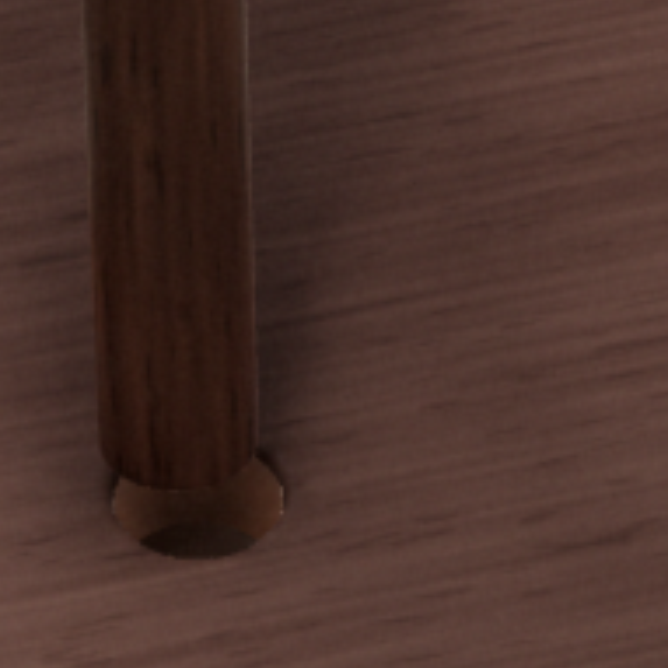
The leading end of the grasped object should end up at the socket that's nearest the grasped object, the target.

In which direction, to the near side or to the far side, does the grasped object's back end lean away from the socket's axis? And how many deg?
Far side, 10°

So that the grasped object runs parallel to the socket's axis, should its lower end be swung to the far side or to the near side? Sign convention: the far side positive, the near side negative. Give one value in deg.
10

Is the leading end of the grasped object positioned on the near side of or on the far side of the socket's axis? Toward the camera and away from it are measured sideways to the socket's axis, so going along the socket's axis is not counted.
Far side

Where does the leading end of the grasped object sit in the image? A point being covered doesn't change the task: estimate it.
(178, 447)

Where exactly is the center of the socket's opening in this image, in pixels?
(198, 492)

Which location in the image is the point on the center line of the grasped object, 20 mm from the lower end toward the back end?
(170, 227)

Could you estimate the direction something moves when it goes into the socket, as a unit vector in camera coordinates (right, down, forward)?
[-0.02, 0.65, 0.76]

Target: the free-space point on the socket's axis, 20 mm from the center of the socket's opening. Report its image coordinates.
(197, 305)

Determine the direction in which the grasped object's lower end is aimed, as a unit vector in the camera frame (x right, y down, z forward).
[0.01, 0.77, 0.64]

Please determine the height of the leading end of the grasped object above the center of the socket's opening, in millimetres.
3.9 mm

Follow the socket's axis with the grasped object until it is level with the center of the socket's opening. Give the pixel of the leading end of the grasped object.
(179, 483)
